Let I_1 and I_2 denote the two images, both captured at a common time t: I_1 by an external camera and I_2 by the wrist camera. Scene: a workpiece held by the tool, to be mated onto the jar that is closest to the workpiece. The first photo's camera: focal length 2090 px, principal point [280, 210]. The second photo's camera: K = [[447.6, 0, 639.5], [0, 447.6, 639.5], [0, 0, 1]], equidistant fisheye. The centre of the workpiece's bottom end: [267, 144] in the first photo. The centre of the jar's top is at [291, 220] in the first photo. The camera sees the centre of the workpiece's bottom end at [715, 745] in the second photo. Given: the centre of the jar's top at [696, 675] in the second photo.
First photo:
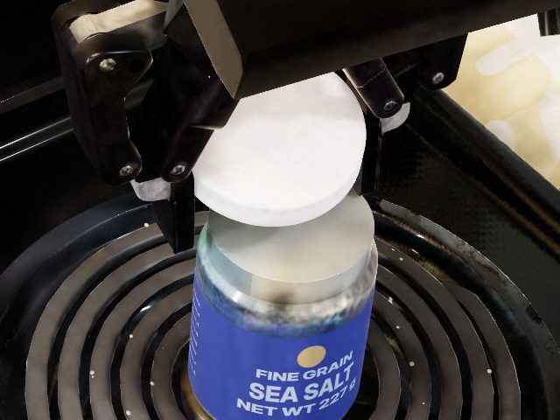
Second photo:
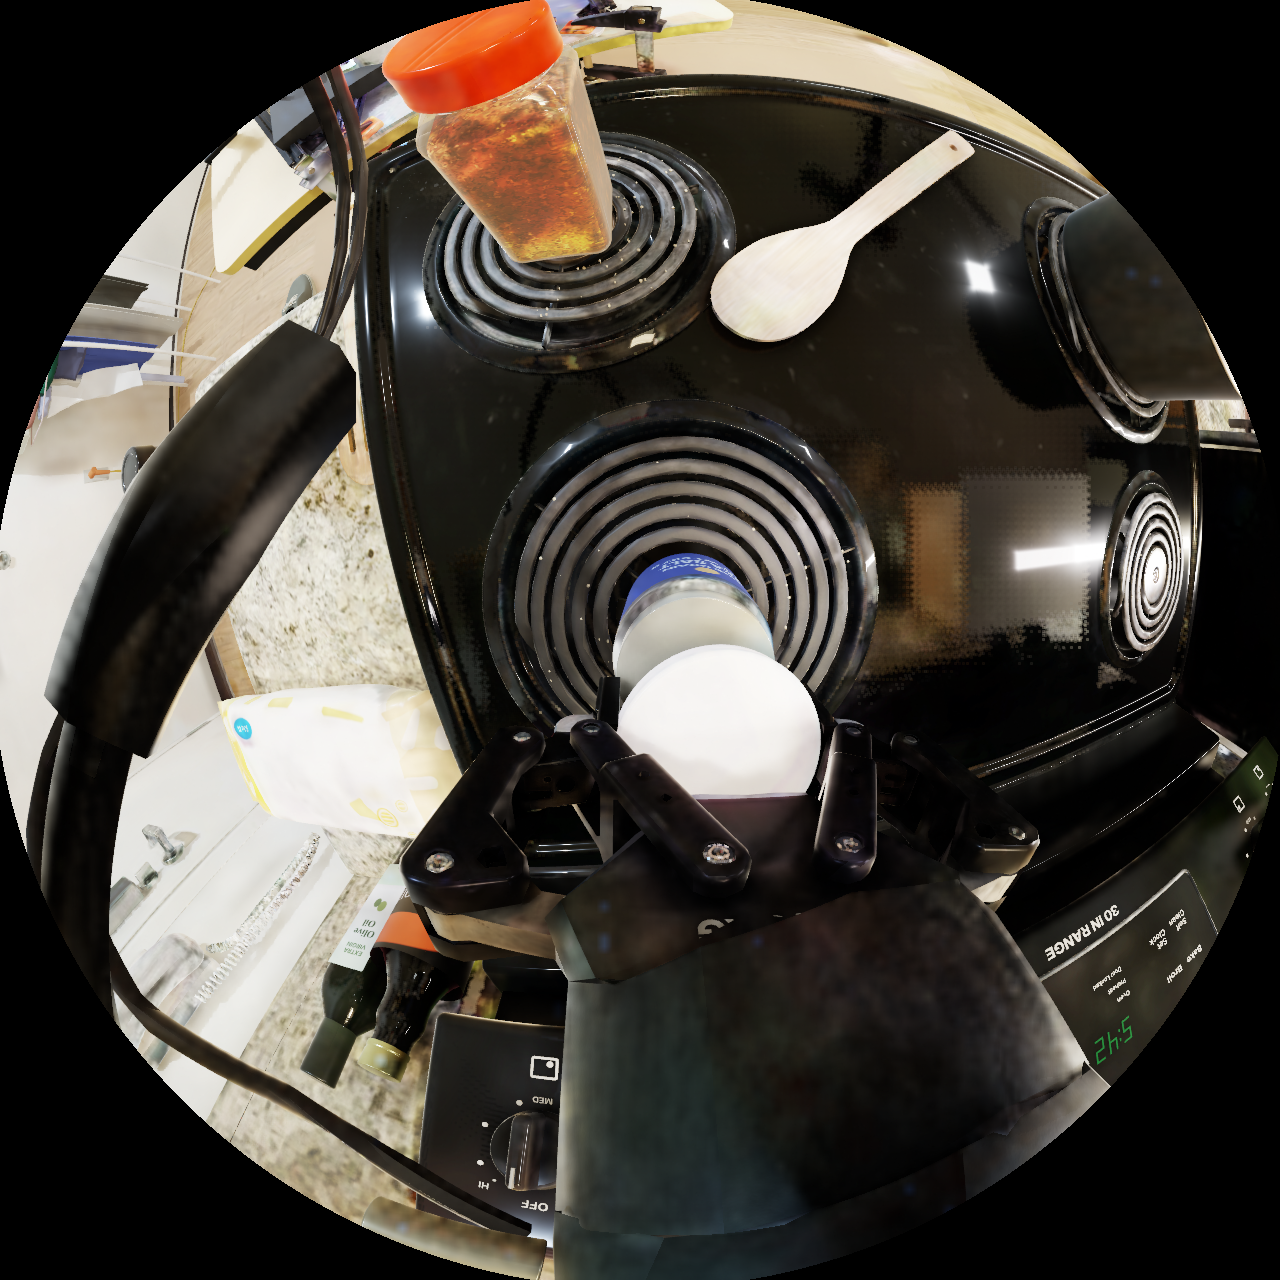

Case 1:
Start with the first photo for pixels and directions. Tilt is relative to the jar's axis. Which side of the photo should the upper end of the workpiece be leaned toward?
The left.

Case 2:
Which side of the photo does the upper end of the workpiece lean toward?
The right.

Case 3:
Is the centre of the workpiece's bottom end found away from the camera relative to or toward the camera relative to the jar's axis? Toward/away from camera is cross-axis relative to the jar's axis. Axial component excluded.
away

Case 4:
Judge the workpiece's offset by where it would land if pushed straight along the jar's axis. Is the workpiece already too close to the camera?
No

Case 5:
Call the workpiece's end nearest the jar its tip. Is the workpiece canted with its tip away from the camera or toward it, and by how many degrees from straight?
Tip away from the camera, 14°

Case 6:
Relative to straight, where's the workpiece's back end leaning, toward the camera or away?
It's leaning toward the camera.

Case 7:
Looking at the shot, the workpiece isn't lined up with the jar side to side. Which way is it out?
Left
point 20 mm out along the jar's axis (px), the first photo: [296, 178]
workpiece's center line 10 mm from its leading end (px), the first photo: [270, 128]
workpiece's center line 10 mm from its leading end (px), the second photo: [721, 755]
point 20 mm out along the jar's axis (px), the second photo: [701, 700]
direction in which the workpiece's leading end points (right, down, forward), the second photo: [-0.04, -0.09, 0.99]
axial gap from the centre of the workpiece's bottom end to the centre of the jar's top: 25.8 mm
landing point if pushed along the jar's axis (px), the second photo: [707, 709]
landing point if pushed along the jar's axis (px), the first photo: [261, 198]

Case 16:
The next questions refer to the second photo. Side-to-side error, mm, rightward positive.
1.4 mm

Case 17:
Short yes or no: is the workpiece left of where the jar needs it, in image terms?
No

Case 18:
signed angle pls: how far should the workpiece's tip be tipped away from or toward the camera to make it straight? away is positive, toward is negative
-12°

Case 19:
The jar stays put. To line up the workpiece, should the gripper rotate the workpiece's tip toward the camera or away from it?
Rotate the tip 12° toward the camera.
